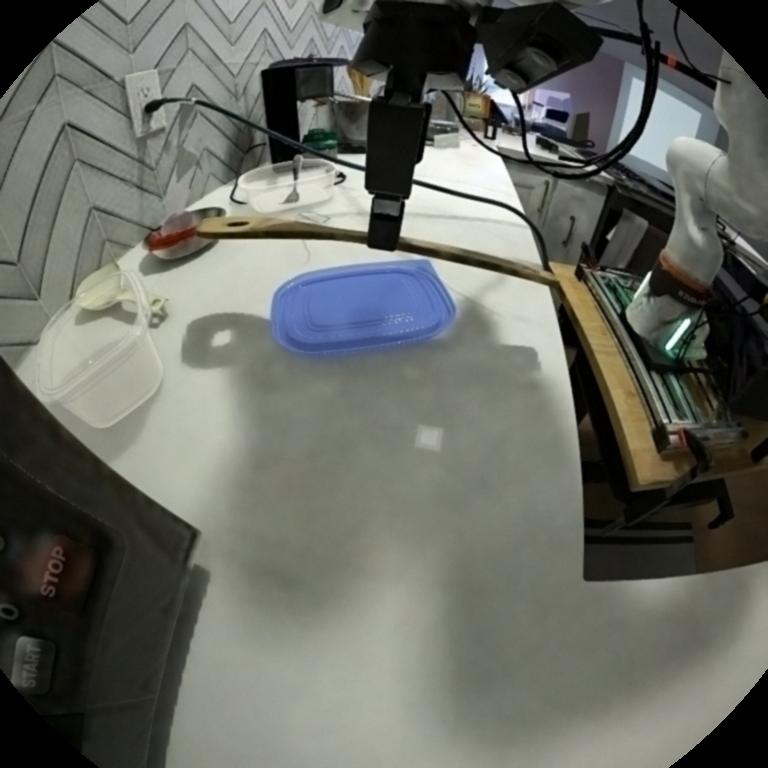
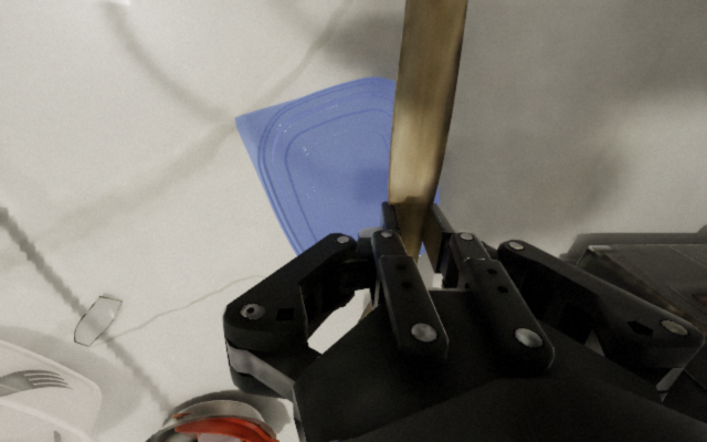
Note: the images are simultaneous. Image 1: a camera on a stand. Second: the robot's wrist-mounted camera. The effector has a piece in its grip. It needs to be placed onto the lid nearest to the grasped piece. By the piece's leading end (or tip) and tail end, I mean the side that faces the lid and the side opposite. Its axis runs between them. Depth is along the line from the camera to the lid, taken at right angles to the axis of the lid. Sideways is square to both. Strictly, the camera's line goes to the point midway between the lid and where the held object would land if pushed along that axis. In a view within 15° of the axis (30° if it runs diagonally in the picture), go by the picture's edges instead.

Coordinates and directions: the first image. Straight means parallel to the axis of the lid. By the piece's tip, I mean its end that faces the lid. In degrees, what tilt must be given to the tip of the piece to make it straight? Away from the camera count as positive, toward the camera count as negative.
+11.7°
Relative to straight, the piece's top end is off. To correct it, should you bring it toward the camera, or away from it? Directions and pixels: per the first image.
toward
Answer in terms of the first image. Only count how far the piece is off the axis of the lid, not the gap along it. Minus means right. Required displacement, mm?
3 mm
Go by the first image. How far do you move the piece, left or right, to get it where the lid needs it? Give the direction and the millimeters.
3 mm left
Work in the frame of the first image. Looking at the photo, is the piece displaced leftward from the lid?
No
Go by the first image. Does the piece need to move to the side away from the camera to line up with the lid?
Yes
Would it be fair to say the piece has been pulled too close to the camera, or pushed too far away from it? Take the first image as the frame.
pulled
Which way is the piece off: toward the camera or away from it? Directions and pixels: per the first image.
Toward the camera, 16 mm.
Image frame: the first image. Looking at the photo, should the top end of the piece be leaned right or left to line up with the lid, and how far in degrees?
Left, 8.5°
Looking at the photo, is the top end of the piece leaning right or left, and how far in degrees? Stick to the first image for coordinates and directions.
Right, 8.5°
